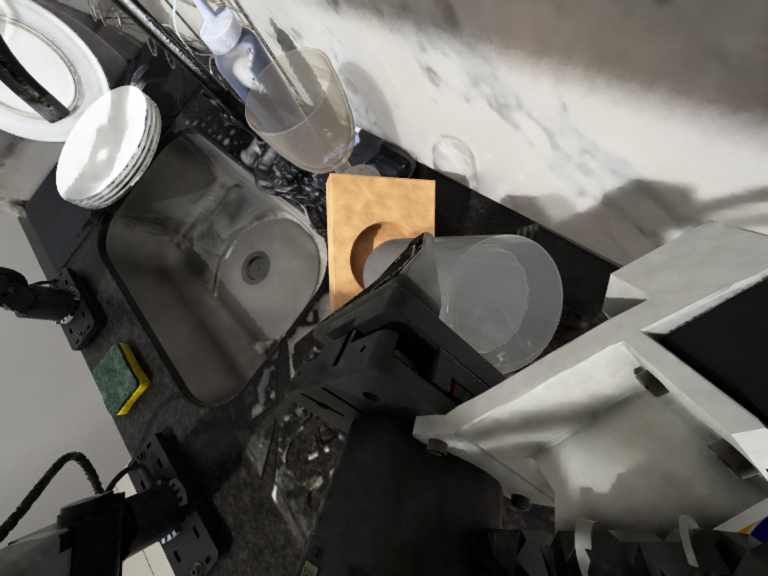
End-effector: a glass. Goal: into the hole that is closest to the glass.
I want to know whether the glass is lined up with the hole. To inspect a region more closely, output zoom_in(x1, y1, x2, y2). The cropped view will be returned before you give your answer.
zoom_in(340, 190, 570, 420)
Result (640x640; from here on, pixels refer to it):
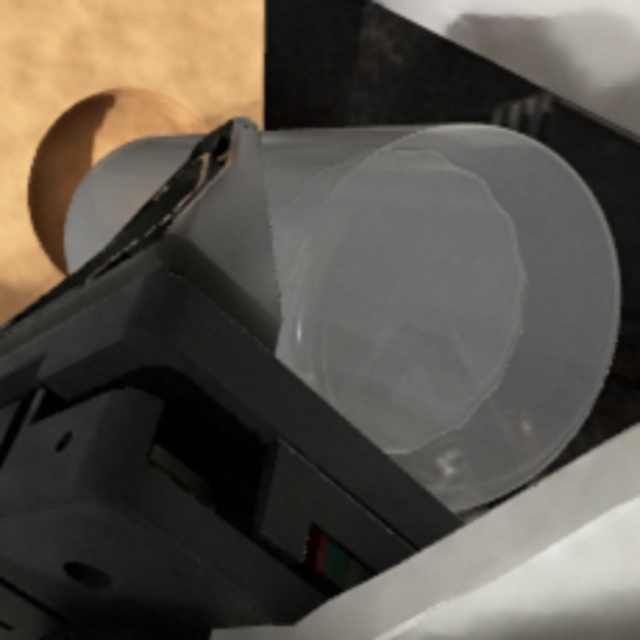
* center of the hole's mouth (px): (131,194)
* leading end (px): (162,238)
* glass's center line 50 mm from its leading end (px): (225,256)
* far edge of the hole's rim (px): (227,210)
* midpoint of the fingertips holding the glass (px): (329,236)
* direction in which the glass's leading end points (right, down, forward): [-0.28, -0.14, 0.95]
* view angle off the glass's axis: 20 degrees

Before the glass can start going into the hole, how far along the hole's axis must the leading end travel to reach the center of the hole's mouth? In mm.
Hard to tell at this size: probably 13 to 41 mm. A closer look would settle it.
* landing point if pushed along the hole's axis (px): (145,234)
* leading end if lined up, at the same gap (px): (148,196)

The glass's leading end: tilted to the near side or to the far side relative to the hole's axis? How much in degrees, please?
0 degrees

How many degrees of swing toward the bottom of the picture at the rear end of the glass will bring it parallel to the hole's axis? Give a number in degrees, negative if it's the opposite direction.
-1

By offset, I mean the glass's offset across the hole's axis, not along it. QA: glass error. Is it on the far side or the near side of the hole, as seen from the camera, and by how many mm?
Far side, 7 mm

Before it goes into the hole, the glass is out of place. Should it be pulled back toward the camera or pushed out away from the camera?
Pulled back
